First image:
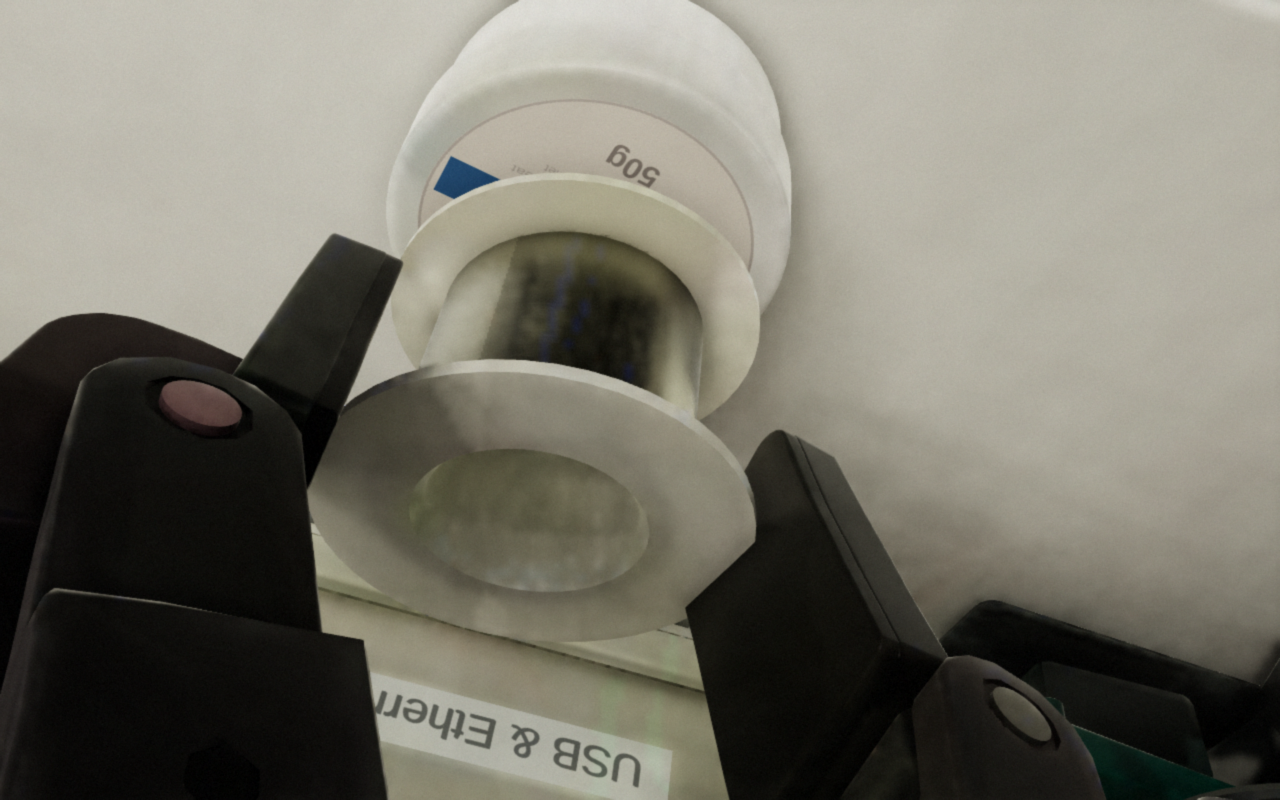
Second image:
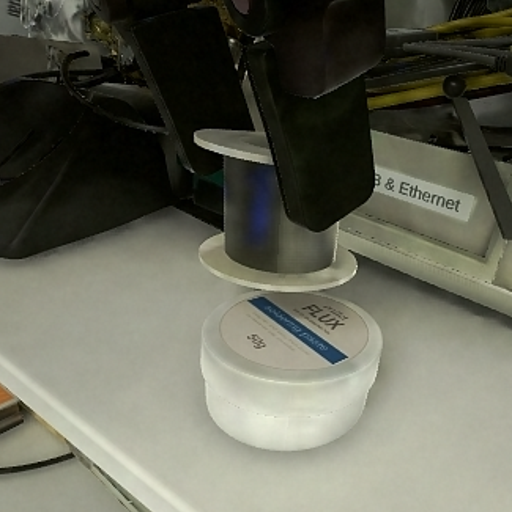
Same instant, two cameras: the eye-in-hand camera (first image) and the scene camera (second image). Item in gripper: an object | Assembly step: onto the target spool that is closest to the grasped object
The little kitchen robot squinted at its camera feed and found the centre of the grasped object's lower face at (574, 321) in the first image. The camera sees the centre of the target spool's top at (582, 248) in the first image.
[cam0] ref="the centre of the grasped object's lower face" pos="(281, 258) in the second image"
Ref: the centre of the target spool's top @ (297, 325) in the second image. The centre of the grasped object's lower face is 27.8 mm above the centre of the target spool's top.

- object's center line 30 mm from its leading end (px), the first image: (532, 513)
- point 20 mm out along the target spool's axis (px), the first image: (559, 336)
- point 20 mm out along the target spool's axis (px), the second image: (303, 273)
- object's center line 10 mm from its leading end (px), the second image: (283, 225)
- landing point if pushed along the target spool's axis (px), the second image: (274, 336)
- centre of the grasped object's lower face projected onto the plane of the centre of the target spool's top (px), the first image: (606, 194)
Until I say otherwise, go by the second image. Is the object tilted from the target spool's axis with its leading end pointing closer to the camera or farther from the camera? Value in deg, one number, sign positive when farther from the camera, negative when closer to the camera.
-1.1
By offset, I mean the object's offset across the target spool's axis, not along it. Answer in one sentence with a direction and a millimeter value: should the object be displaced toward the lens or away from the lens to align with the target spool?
It should be displaced 7 mm away from the lens.
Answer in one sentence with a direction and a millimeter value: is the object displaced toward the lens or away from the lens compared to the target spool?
It is displaced 7 mm toward the lens.
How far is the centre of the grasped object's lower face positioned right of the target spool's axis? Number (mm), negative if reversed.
-7
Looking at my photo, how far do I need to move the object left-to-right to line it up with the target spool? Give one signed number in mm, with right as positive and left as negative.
+7 mm
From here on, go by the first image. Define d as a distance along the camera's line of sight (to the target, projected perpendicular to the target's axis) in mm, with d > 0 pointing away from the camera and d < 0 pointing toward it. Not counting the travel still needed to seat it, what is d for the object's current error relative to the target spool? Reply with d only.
-10
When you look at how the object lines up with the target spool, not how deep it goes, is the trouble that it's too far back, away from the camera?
No
